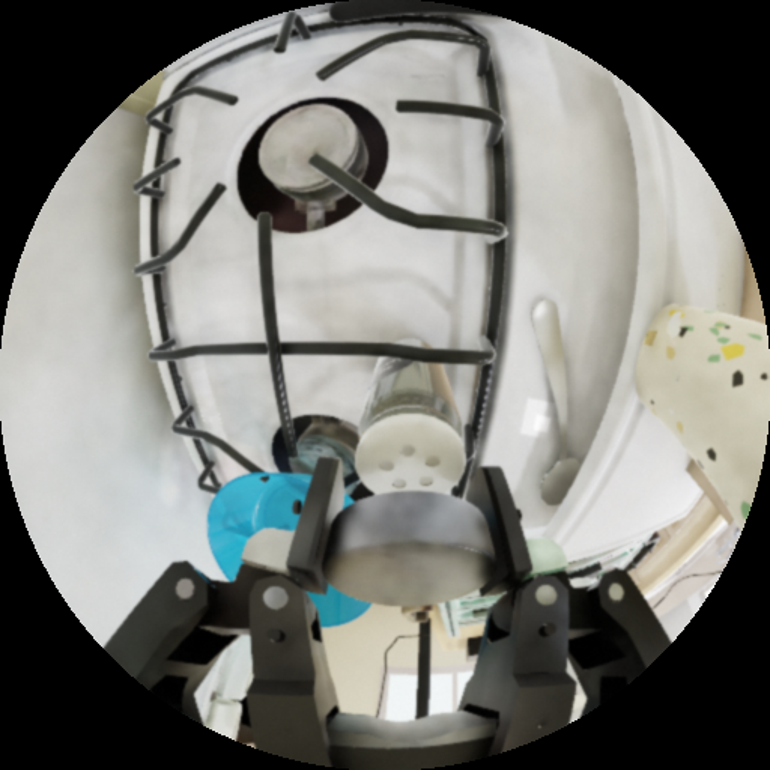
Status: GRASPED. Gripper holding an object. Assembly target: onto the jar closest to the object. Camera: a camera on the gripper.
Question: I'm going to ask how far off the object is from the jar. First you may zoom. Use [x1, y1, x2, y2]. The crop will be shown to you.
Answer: [280, 360, 530, 610]
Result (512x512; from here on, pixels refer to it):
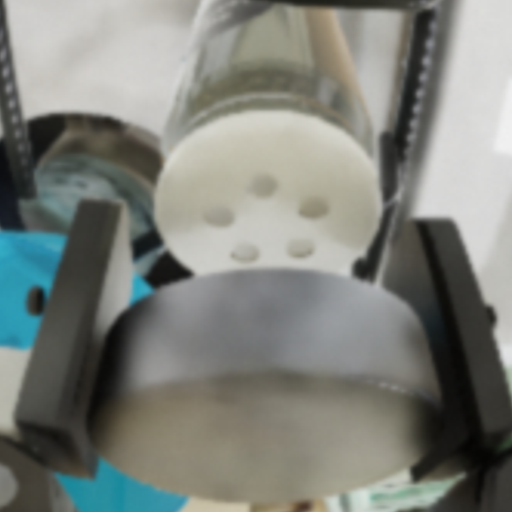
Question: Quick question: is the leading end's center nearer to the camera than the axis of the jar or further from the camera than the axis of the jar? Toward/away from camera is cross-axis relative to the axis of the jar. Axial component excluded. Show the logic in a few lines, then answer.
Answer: Leading end at (265, 366), jar at (268, 224)
Gap along the axis ≈ 27.2 mm
Pushed straight on, it lands at (266, 233)
Its miss has a component of 9.4 px further from the camera
Scale that way ≈ 4.16 px/mm
Offset = 9.4 / 4.16 = 2.3 mm
So: further
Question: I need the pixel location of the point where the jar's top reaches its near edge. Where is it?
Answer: (267, 127)
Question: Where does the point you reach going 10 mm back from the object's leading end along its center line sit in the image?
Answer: (265, 430)
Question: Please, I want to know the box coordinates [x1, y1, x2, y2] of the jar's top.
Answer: [154, 129, 382, 295]
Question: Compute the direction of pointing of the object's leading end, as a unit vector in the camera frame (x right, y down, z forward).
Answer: [0.05, -0.42, 0.90]
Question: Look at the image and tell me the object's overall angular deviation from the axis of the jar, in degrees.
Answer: 1°
